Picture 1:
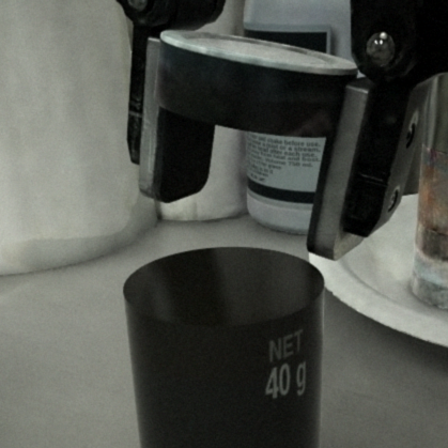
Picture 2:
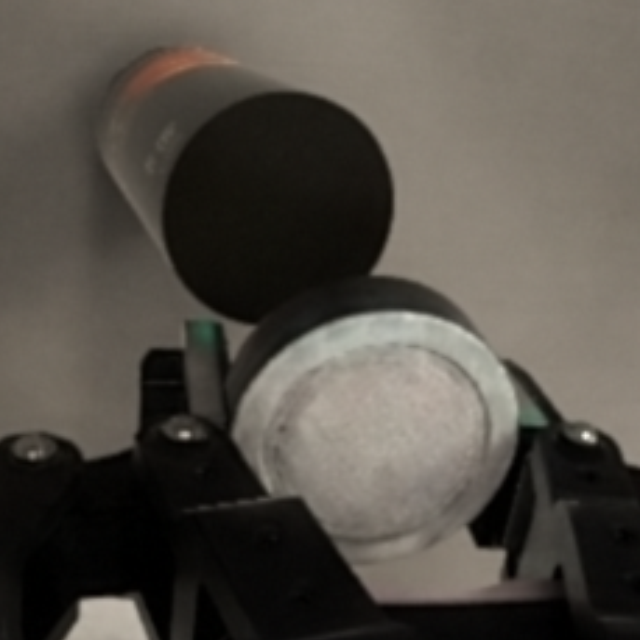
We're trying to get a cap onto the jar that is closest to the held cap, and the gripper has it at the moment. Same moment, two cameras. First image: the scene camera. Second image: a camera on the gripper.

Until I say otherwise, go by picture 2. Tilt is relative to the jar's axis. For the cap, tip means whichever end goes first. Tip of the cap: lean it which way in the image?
Left
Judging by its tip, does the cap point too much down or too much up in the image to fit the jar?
up
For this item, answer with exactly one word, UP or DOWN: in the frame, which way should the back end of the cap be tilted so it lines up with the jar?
UP
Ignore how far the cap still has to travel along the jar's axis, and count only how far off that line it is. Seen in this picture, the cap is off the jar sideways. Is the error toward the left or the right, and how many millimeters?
Toward the right, 4.2 mm
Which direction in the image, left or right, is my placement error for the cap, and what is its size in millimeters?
Right, 4.2 mm
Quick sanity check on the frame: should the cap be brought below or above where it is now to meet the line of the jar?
Above
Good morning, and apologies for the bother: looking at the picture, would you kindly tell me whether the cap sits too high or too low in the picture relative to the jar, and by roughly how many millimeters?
Too low, by 21.1 mm
